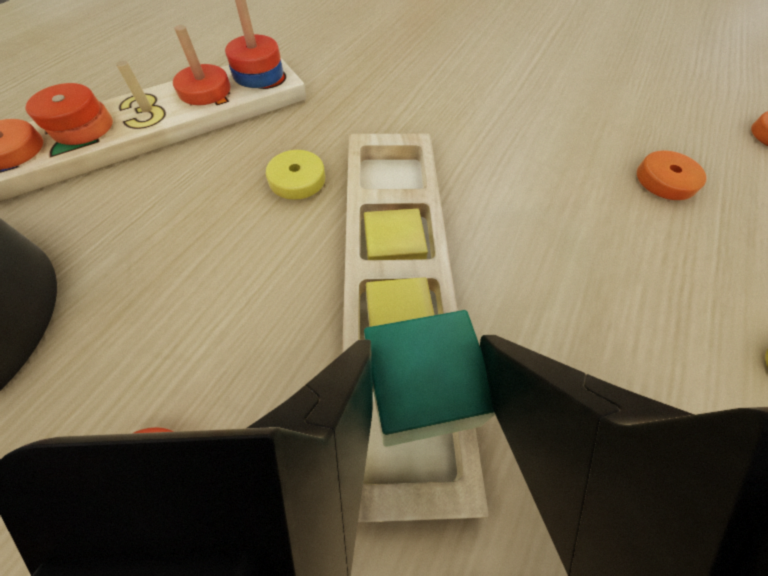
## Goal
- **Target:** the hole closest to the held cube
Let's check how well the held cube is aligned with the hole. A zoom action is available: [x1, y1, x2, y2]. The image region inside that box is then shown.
[290, 300, 530, 540]
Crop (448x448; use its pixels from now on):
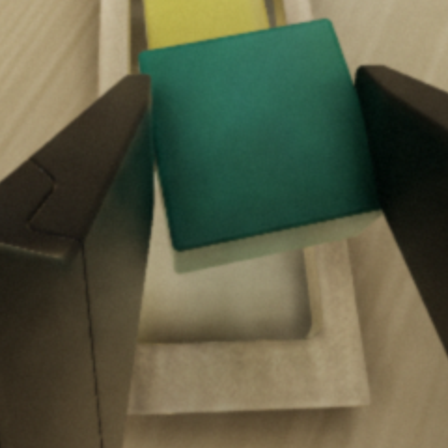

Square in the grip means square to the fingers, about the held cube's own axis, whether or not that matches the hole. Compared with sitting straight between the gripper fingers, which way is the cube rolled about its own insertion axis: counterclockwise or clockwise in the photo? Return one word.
counterclockwise

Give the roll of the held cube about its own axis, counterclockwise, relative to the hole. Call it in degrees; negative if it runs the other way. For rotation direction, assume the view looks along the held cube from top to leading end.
9.4

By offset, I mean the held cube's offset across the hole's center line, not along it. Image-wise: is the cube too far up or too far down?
Too far up

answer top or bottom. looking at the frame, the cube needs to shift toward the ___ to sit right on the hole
bottom

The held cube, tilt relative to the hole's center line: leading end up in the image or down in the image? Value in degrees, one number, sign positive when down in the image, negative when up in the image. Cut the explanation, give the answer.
0.3
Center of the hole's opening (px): (220, 237)
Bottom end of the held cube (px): (246, 166)
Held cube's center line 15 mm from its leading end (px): (253, 141)
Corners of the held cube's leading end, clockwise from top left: (143, 103), (307, 72), (360, 236), (174, 276)
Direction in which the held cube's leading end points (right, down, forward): [0.00, 0.52, 0.86]
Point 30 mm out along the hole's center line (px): (232, 206)
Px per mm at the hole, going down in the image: 5.0

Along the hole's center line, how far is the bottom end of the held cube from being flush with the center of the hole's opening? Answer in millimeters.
Hard to tell from nearly end-on: roughly 23 to 39 mm. A side view would settle it.
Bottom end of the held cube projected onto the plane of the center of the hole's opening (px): (233, 198)
